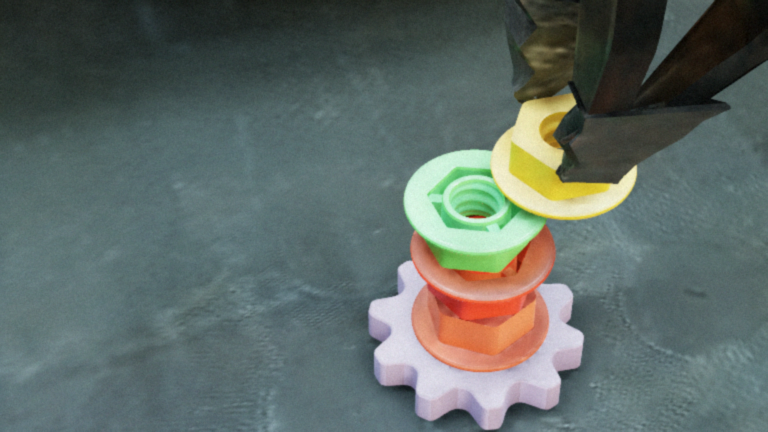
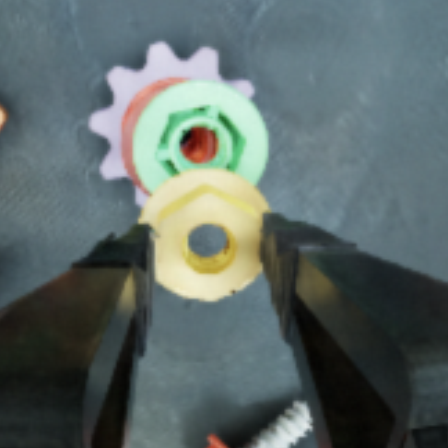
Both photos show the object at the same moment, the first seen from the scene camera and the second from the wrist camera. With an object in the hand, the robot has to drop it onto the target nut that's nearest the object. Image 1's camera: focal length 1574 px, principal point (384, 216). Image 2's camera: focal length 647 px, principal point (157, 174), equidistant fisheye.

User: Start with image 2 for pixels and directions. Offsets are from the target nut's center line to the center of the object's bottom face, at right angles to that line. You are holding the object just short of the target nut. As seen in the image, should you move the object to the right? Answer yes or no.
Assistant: No
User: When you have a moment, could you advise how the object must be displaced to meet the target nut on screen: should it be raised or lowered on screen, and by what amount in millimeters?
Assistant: Raised, 21.2 mm
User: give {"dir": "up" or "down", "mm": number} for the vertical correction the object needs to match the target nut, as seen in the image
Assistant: {"dir": "up", "mm": 21.2}
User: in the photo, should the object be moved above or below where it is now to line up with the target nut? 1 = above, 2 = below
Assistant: 1
